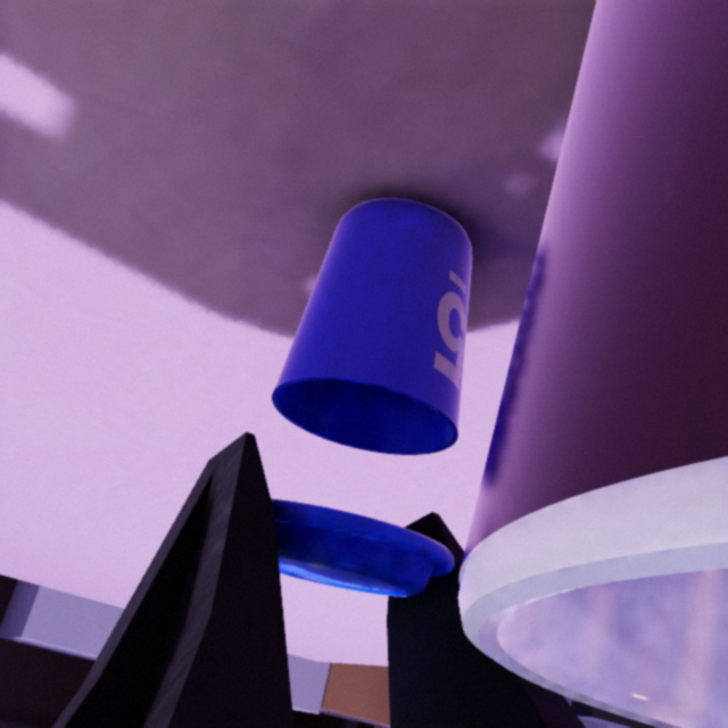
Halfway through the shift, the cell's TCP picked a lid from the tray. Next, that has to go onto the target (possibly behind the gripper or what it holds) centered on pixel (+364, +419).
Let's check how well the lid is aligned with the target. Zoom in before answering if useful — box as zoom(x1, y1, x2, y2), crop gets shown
zoom(140, 240, 580, 680)
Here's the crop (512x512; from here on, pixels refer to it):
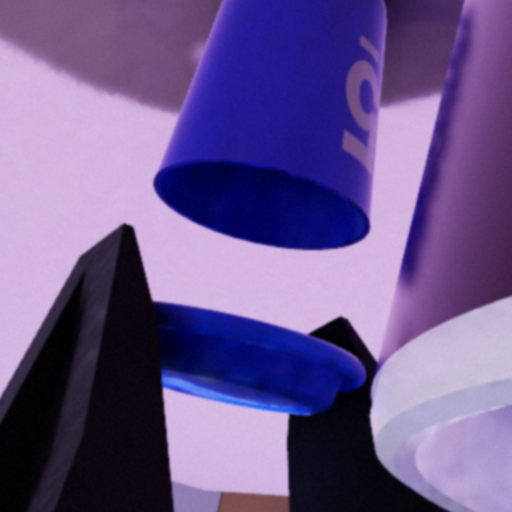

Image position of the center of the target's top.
x=260, y=208

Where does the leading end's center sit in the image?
x=227, y=337

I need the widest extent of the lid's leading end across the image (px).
284 px

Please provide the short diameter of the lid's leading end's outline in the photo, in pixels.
45 px

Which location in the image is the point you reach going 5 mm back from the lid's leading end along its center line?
x=219, y=374

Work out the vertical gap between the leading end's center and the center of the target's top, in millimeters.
17.8 mm

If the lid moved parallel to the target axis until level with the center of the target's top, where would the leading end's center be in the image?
x=255, y=216

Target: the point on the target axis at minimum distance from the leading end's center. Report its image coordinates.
x=232, y=332

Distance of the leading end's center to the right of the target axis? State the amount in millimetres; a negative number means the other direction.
-0.5

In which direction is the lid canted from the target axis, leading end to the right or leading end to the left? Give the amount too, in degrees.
0°

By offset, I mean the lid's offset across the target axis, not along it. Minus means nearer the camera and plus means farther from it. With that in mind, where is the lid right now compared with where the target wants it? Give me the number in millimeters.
+3.5 mm

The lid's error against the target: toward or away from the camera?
Away

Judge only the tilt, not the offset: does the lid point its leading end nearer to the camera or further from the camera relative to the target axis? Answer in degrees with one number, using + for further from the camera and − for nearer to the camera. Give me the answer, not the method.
-4

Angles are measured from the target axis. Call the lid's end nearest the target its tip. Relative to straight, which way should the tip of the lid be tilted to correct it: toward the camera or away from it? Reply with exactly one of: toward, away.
away
